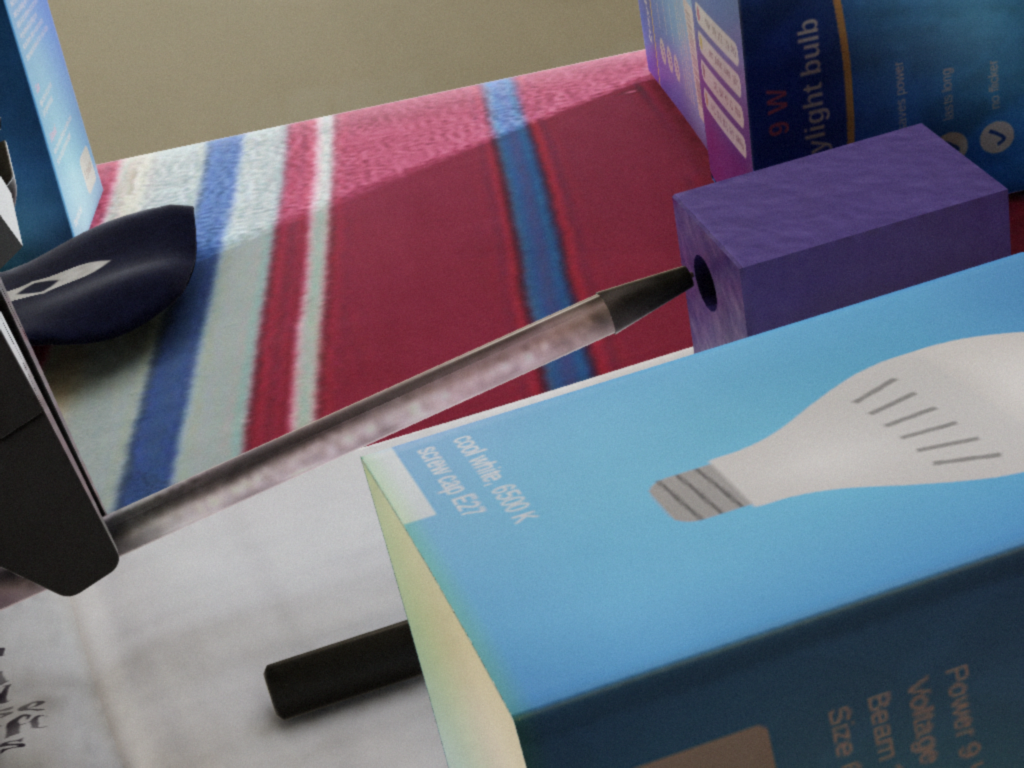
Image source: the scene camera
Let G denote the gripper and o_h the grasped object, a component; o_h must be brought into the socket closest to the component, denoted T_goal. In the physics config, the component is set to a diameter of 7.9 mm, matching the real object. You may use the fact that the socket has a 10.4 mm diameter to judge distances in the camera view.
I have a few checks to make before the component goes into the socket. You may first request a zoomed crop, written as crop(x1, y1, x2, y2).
crop(490, 160, 730, 400)
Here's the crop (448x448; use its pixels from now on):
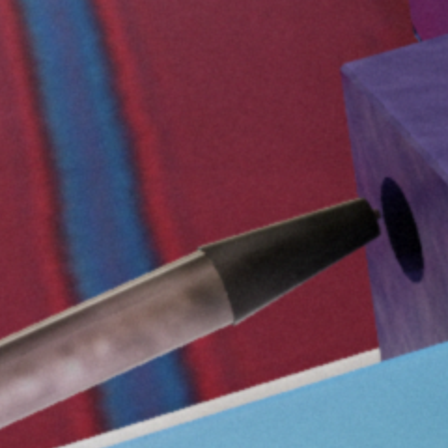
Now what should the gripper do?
Tilt the component's rear end 8° up in the image and 3° closer to the camera, pivoting on its leading end. Shift the component 2.2 mm down in the image and 3.1 mm farther from the camera. Then guide it straight in.
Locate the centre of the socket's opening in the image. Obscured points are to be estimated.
(402, 230)
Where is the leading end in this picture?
(380, 212)
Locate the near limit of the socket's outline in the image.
(416, 226)
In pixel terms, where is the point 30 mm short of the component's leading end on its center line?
(89, 343)
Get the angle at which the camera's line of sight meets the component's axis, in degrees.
77°
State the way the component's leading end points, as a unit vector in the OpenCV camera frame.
[0.90, -0.41, 0.12]
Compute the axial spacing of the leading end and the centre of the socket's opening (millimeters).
2.4 mm
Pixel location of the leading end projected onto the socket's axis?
(378, 237)
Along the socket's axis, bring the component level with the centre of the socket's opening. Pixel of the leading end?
(403, 205)
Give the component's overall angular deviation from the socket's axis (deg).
8°
